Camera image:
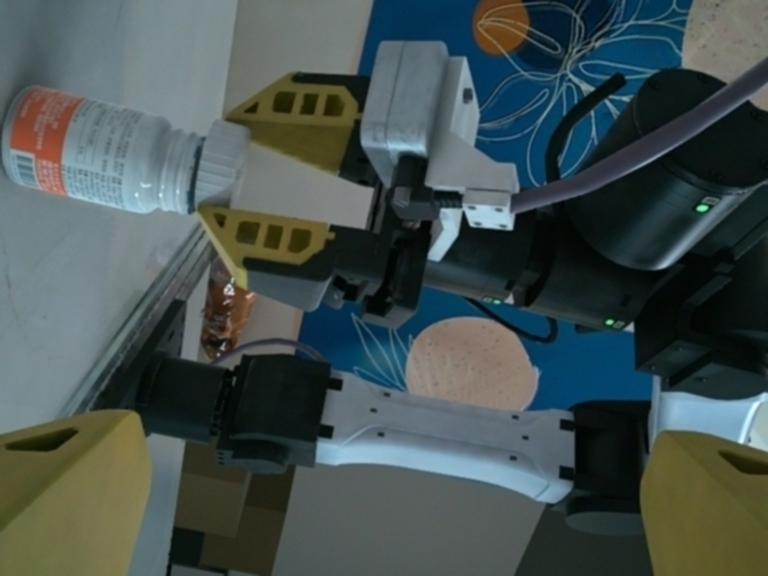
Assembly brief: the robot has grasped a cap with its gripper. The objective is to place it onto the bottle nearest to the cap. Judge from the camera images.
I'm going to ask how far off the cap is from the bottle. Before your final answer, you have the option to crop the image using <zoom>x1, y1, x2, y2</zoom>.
<zoom>130, 60, 300, 230</zoom>
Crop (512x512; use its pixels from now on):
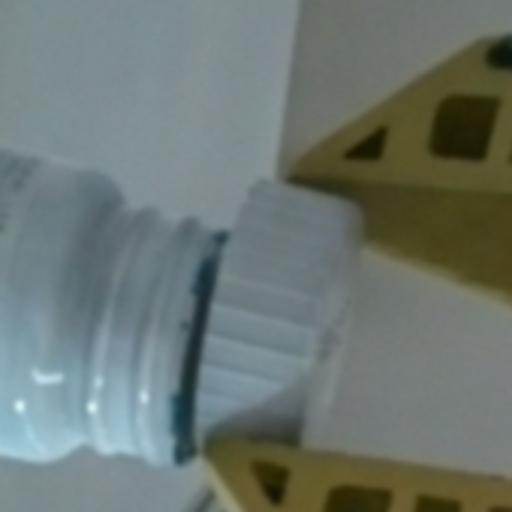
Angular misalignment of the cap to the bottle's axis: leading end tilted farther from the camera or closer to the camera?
Closer
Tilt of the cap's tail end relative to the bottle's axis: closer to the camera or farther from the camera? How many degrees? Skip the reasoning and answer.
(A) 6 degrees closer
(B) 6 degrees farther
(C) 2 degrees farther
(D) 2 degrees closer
C
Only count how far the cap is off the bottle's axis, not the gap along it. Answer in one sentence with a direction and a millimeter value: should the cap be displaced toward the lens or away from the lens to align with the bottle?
It should be displaced 4.6 mm toward the lens.
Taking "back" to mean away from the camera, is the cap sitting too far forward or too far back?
too far back
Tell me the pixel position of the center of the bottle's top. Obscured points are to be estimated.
[211, 349]
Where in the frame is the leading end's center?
[231, 317]
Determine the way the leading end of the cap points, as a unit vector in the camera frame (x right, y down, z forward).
[-0.97, -0.23, -0.13]
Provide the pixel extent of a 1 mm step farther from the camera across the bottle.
1.4
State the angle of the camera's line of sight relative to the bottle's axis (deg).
79 degrees
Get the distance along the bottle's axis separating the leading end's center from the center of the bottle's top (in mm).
1.0 mm
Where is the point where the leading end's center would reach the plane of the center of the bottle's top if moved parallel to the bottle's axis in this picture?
[224, 315]
